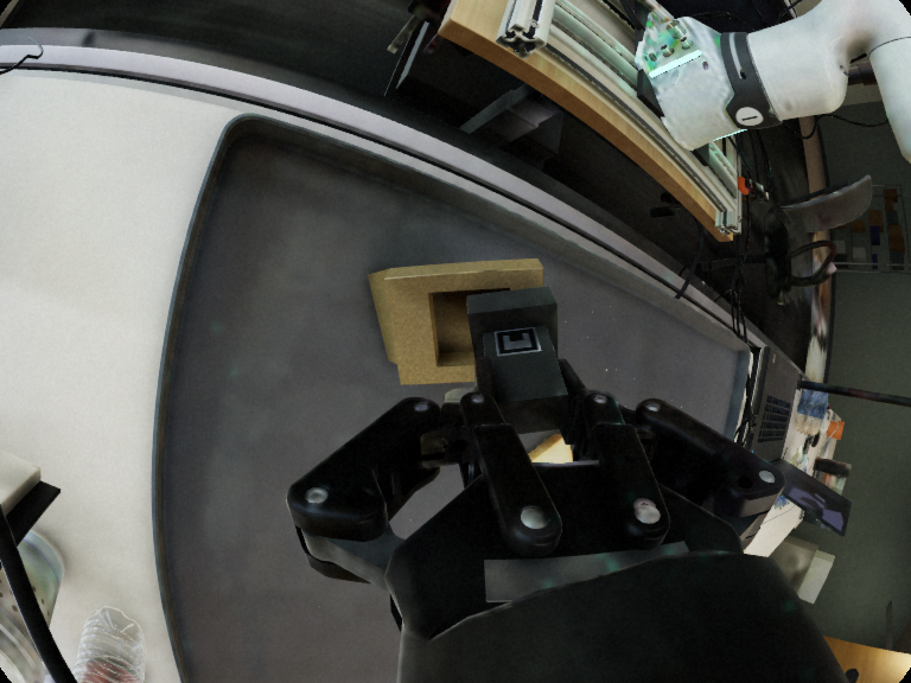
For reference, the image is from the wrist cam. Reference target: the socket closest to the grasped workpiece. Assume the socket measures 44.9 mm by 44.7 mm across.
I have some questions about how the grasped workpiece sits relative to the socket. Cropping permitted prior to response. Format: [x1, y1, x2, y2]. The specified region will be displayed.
[400, 200, 660, 460]
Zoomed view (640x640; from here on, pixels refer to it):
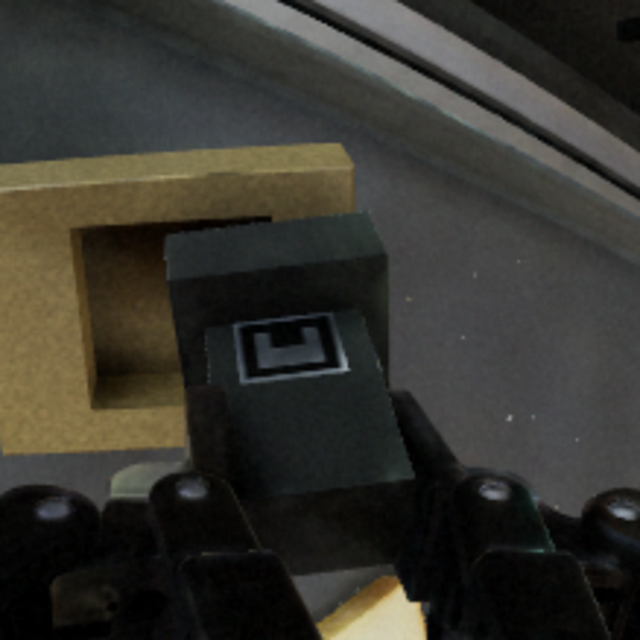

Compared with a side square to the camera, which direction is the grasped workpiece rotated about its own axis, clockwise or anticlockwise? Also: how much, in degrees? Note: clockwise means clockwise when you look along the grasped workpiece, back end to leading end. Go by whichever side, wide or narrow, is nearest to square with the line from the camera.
5° clockwise

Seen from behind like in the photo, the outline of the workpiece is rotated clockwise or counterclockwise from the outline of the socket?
counterclockwise

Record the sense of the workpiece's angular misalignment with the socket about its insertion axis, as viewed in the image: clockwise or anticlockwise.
anticlockwise

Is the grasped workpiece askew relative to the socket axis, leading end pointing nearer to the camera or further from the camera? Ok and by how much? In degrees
8° nearer

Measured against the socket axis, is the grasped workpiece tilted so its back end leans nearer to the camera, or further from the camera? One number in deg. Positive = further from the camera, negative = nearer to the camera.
+8

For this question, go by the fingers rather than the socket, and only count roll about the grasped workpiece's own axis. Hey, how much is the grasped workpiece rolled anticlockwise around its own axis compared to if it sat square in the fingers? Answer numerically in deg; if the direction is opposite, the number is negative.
+10

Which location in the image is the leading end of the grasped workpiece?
(276, 308)

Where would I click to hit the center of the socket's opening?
(180, 317)

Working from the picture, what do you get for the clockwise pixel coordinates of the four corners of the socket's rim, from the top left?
(69, 227), (279, 214), (283, 400), (90, 411)

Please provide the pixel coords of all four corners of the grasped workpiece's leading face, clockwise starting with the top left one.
(165, 234), (368, 208), (373, 375), (191, 398)

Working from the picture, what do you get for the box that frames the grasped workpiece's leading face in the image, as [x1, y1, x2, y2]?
[165, 208, 373, 398]

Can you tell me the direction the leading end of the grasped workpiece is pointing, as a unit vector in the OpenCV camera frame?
[0.02, -0.56, 0.83]

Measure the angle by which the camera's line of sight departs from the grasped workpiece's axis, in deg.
32

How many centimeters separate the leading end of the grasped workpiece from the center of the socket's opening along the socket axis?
0.7 cm

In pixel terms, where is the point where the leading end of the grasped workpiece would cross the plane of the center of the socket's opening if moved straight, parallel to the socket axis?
(273, 296)
